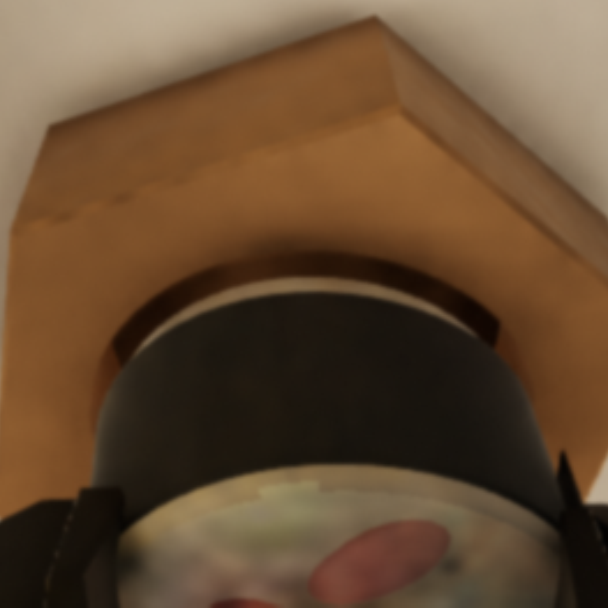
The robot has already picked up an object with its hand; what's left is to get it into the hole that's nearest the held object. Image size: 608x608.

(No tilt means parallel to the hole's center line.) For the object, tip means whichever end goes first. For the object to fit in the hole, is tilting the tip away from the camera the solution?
Yes
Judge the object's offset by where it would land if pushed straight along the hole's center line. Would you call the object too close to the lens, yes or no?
Yes
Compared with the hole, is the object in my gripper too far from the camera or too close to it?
It's too close to the camera.
